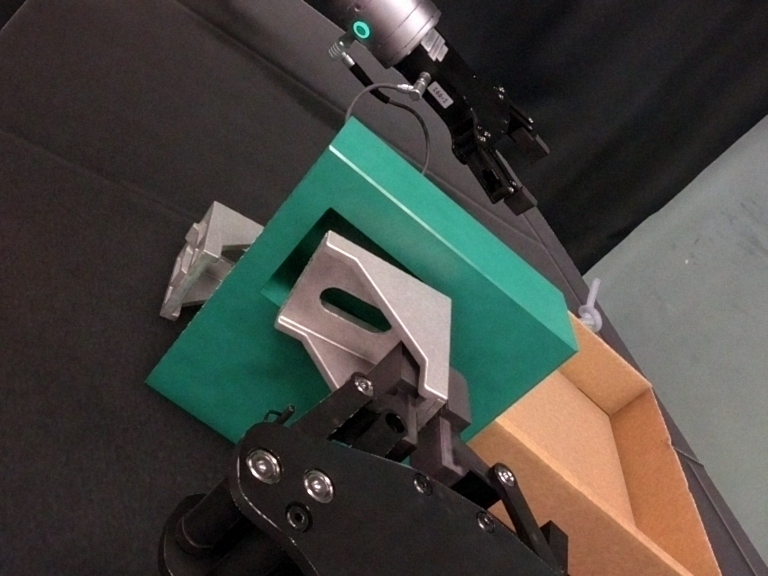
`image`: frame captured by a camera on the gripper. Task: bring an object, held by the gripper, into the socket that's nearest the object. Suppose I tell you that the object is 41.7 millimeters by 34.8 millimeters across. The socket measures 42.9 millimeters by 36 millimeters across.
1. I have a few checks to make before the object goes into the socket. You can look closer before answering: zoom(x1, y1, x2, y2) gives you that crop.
zoom(90, 60, 540, 510)
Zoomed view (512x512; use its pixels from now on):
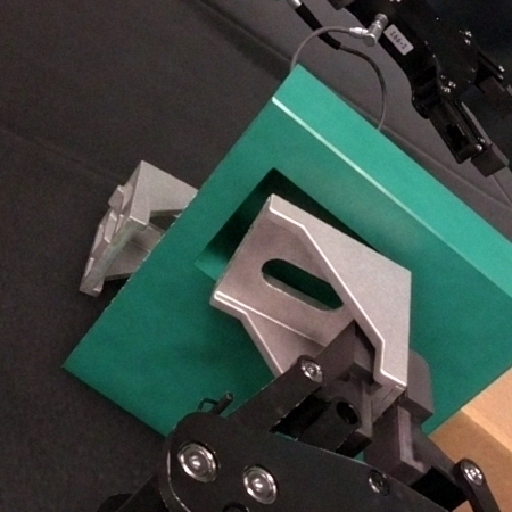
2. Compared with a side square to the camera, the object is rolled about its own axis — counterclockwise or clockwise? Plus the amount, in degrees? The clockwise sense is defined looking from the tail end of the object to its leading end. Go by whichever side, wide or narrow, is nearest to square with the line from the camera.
18° clockwise
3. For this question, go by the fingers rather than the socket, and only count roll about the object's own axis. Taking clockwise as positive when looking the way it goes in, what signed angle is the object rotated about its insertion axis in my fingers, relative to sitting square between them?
-8°
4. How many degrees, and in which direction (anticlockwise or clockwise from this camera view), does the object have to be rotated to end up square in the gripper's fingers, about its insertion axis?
8°, clockwise
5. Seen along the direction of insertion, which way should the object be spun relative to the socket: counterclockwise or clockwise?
It should be spun clockwise.
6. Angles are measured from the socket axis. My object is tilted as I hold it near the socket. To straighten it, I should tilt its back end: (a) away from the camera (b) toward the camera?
b
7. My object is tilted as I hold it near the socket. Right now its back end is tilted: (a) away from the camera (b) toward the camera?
a
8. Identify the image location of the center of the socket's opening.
(296, 267)
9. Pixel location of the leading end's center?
(313, 275)
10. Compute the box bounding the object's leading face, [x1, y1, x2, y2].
[244, 231, 381, 315]
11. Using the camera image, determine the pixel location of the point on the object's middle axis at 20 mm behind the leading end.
(301, 327)
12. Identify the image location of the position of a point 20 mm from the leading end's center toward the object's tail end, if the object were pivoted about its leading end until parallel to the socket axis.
(301, 316)
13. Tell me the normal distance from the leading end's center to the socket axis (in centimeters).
0.5
